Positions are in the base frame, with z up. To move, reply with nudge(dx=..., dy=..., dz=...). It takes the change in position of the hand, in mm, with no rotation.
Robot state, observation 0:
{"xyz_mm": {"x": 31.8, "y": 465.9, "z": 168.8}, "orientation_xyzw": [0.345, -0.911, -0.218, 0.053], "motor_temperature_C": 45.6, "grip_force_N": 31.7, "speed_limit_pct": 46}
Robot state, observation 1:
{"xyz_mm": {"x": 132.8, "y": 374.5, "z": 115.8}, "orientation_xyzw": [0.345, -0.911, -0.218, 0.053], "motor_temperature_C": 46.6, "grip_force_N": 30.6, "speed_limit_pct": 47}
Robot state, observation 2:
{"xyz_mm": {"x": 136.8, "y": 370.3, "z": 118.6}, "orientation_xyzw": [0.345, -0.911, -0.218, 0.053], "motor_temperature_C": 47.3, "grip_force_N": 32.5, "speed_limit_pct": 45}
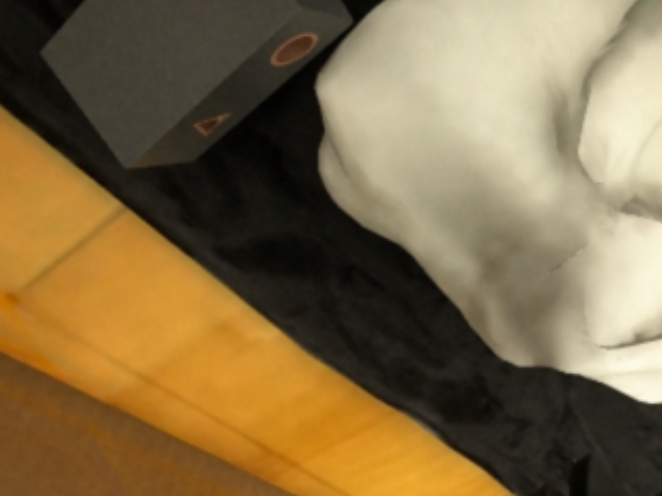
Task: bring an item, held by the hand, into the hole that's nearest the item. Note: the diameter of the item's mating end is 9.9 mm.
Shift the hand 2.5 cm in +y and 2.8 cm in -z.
nudge(dx=0.0, dy=25.0, dz=-28.0)
